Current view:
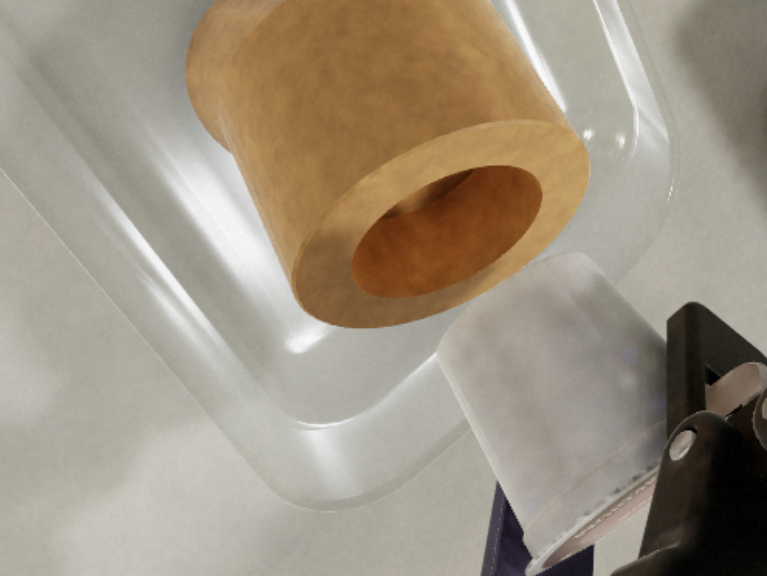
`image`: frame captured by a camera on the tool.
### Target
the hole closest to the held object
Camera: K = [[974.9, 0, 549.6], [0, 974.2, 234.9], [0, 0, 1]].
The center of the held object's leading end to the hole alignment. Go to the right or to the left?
left
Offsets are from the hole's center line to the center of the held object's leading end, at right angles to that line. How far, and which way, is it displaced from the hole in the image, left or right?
4 mm right
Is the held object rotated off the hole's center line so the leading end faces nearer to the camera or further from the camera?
nearer
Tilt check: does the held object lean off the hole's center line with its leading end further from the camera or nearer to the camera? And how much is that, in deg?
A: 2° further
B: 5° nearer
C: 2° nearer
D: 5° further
B
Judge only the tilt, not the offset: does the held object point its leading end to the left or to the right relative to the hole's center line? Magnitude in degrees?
5° left
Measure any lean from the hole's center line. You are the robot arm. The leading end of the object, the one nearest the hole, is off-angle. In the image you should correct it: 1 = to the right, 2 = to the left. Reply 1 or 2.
1
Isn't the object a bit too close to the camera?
No
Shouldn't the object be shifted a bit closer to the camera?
Yes
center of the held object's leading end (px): (514, 309)
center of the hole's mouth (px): (449, 235)
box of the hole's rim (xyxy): [351, 165, 542, 298]
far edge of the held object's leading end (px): (525, 333)
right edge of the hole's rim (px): (540, 186)
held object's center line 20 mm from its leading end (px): (570, 391)
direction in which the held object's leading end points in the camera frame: [-0.55, -0.76, 0.35]
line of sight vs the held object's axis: 72°
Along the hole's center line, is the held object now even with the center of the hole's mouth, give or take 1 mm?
no
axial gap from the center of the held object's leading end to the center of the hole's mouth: 17 mm
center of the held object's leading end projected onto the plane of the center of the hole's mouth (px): (477, 242)
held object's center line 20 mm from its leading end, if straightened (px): (561, 394)
